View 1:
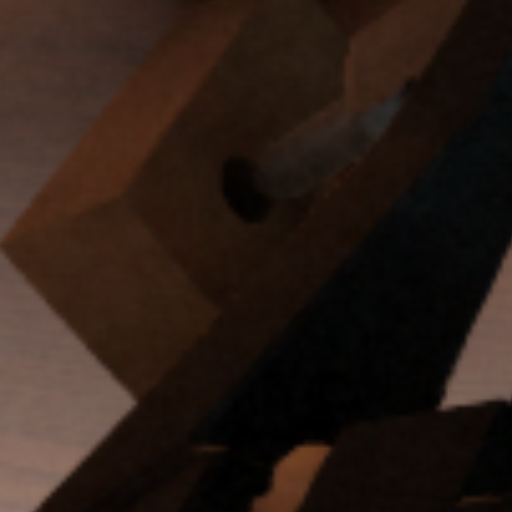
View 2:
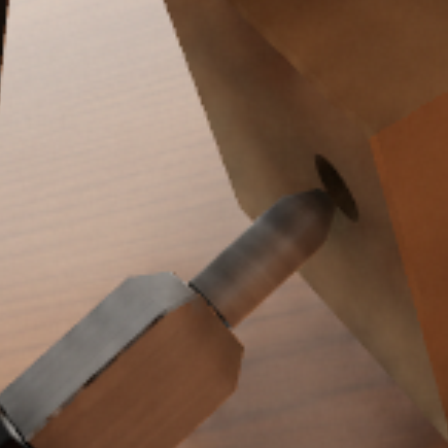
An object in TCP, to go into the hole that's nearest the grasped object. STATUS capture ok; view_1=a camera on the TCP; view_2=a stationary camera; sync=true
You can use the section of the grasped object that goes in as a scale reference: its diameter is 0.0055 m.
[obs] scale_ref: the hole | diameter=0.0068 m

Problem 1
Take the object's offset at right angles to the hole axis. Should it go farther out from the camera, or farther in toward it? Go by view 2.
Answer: Farther in toward the camera, 1.6 mm.

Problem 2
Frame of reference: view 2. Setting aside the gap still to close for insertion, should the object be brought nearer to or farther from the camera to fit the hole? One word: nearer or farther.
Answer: nearer

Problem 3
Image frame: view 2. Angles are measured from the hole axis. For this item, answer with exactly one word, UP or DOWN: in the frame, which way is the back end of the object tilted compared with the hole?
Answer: DOWN

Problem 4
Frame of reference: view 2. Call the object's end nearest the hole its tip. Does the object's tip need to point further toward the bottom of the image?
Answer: Yes

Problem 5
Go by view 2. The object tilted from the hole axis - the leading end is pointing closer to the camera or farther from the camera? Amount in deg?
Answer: Closer, 4°

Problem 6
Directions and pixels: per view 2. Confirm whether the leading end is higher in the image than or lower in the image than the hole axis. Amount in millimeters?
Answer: Lower, 0.3 mm
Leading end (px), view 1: [261, 186]
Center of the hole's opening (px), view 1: [246, 189]
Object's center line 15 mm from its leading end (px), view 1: [377, 109]
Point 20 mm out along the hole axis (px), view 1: [407, 122]
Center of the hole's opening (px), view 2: [336, 188]
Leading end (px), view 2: [328, 196]
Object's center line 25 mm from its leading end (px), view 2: [109, 399]
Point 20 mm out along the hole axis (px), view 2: [134, 312]
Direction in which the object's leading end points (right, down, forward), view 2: [0.72, -0.66, 0.21]
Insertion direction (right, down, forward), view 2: [0.82, -0.50, 0.29]
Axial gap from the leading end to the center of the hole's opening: 0.6 mm
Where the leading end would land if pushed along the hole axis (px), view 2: [334, 193]
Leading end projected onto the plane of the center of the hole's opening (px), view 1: [257, 187]
